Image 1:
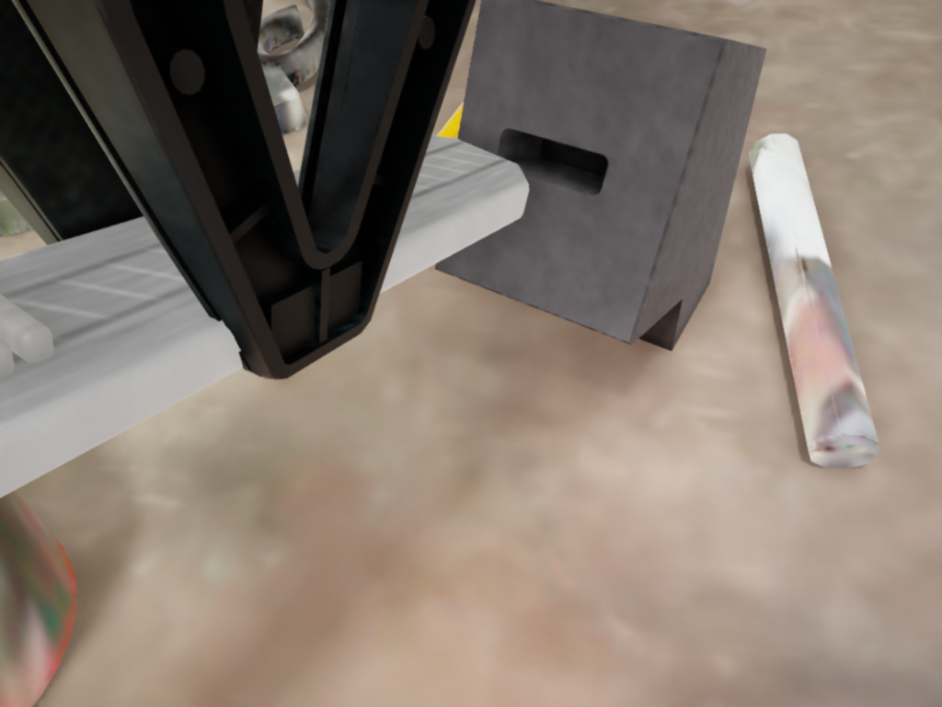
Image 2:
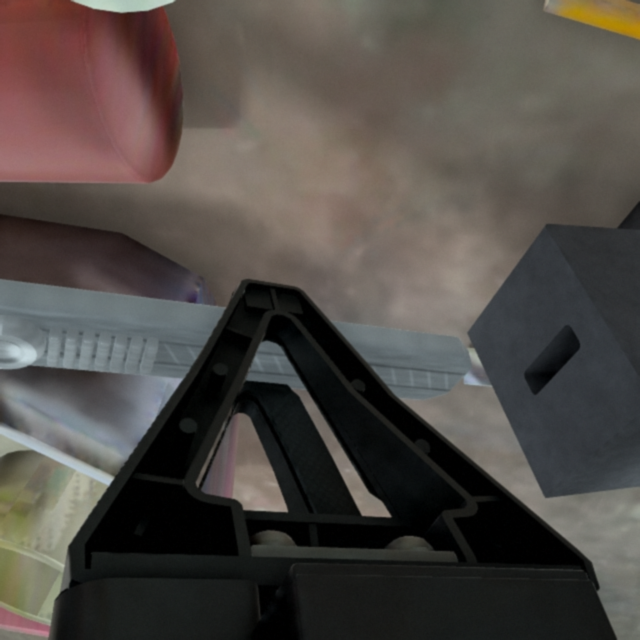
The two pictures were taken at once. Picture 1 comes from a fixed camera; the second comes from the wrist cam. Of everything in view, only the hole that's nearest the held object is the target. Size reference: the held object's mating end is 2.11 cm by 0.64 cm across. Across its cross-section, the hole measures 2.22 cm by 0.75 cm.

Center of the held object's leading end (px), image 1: (484, 168)
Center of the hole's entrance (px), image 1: (550, 161)
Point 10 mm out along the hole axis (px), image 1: (526, 166)
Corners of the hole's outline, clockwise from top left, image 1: (502, 126), (610, 156), (599, 197), (494, 165)
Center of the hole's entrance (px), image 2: (550, 360)
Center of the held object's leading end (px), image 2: (458, 371)
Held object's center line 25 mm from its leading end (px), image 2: (363, 361)
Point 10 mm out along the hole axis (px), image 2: (519, 361)
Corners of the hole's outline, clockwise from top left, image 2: (568, 322), (582, 346), (534, 397), (522, 373)
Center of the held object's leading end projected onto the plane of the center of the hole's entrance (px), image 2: (550, 368)
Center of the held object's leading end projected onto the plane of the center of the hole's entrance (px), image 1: (557, 154)

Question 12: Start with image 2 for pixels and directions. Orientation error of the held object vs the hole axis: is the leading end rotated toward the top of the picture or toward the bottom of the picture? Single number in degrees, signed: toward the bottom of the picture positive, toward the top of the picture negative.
7

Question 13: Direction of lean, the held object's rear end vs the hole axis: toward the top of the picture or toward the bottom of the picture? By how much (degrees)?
7° up

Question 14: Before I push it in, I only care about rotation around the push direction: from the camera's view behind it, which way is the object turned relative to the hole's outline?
Clockwise

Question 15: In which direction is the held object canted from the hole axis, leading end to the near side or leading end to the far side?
Near side

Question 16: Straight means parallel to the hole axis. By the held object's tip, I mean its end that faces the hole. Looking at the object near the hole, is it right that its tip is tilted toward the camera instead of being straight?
Yes

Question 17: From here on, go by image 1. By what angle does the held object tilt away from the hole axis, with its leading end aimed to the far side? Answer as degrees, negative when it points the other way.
-5

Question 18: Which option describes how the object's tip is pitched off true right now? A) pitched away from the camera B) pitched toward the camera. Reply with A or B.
B
